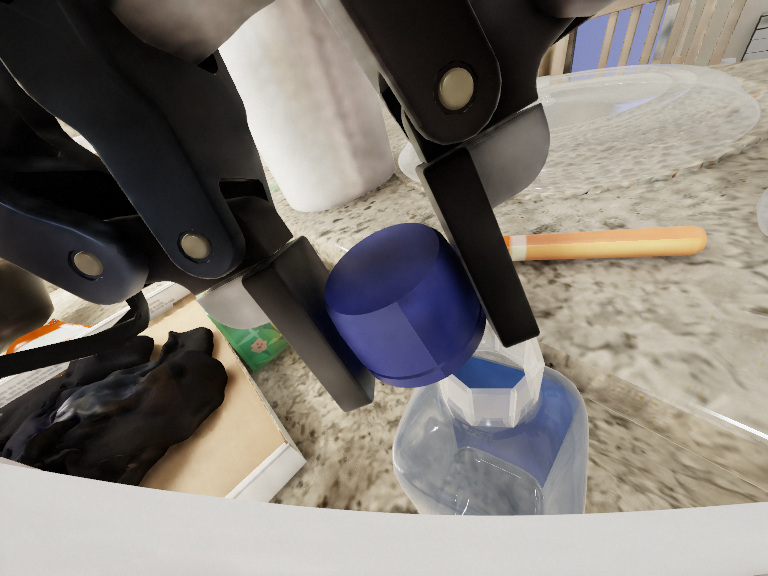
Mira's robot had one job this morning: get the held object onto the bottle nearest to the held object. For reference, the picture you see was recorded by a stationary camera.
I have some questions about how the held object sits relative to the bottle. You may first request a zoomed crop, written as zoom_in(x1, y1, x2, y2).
zoom_in(270, 110, 680, 520)
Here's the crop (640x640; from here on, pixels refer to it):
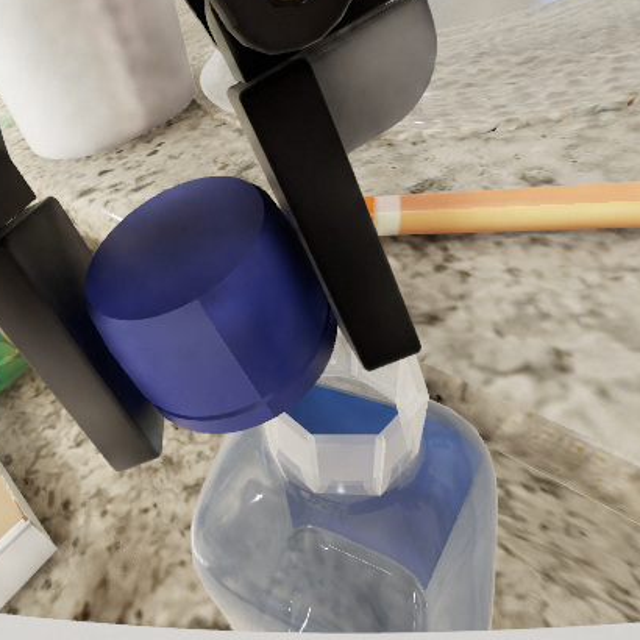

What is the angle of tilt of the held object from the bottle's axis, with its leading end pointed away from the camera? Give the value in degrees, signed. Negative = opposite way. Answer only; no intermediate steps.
2

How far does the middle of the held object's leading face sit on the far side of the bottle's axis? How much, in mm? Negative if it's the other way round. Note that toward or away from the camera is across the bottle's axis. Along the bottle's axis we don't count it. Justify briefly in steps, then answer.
Leading end at (233, 338), bottle at (335, 370)
Gap along the axis ≈ 9.0 mm
Pushed straight on, it lands at (242, 372)
Its miss has a component of 7.8 px away from the camera
Scale that way ≈ 5.13 px/mm
Offset = 7.8 / 5.13 = 1.5 mm
So: 1.5
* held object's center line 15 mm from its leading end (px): (191, 274)
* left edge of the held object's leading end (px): (145, 362)
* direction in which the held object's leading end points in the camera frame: [0.46, 0.66, 0.60]
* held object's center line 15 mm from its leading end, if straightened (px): (213, 266)
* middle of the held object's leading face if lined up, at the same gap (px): (334, 334)
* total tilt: 12°
